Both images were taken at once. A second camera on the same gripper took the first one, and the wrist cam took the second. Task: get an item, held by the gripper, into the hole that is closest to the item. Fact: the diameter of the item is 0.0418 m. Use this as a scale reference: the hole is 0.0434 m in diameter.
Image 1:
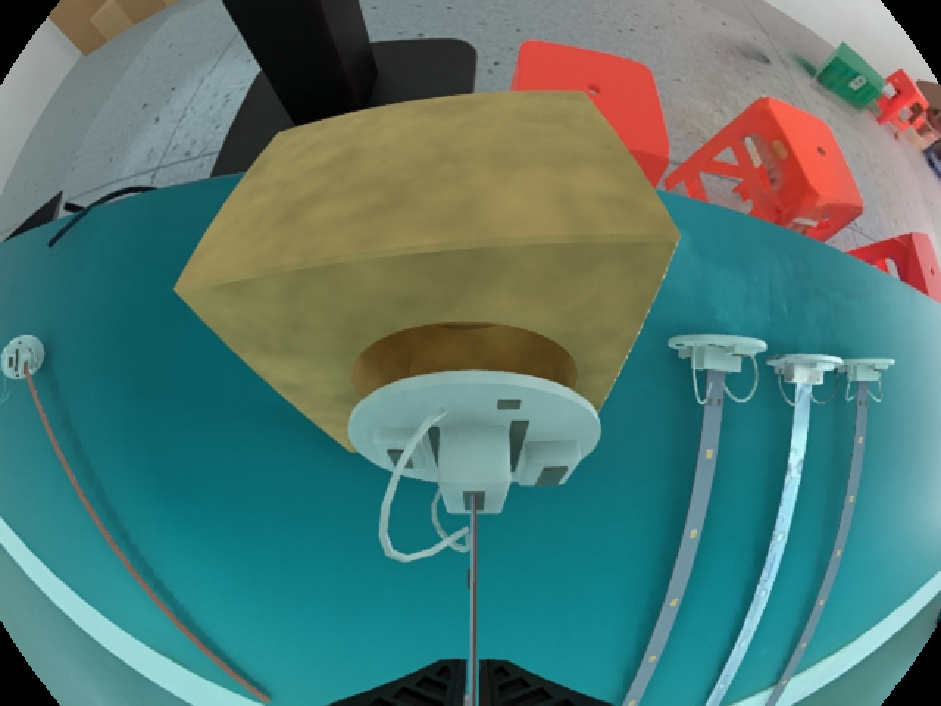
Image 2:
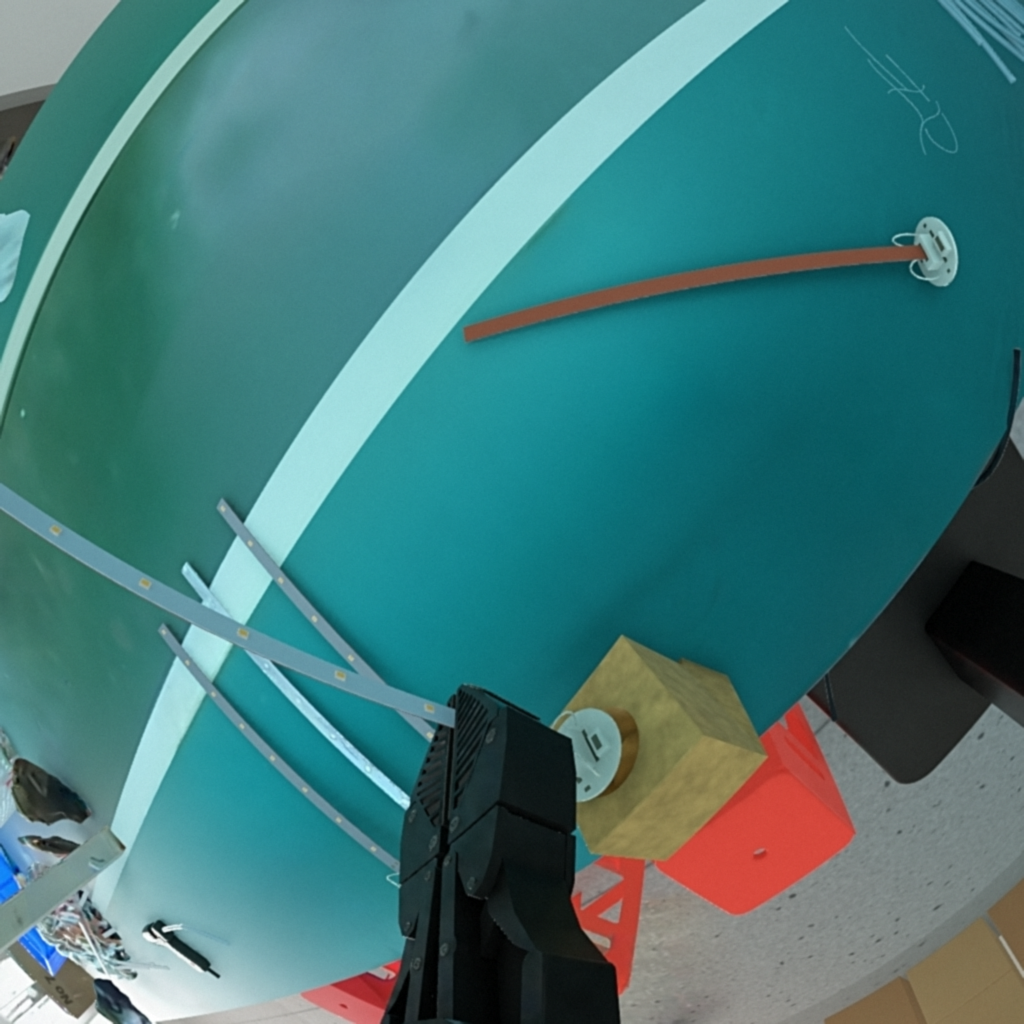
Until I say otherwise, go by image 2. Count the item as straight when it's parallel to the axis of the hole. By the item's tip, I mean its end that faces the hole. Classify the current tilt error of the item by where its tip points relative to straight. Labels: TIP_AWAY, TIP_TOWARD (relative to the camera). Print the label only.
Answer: TIP_AWAY

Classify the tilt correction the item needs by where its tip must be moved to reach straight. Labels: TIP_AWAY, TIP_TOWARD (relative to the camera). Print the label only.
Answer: TIP_TOWARD

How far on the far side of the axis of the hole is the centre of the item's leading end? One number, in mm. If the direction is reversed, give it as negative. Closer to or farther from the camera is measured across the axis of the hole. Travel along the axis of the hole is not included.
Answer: -2.3

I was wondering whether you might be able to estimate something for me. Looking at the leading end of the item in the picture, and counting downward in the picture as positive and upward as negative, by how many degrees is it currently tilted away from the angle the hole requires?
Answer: -2°

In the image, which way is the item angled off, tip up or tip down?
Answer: Tip up
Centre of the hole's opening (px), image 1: (464, 388)
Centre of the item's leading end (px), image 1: (474, 437)
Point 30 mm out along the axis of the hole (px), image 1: (466, 549)
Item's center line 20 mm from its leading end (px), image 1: (473, 556)
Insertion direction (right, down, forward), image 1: [-0.01, -0.85, 0.52]
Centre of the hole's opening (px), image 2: (603, 751)
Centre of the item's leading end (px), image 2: (584, 755)
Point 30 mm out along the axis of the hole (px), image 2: (551, 735)
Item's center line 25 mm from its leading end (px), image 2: (542, 744)
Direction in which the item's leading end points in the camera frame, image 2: [0.77, 0.46, 0.43]
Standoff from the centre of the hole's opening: 11.4 mm
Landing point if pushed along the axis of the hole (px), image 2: (603, 760)
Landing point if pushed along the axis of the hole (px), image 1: (473, 378)

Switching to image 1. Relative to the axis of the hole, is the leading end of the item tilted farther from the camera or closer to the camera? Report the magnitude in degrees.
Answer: 5° farther
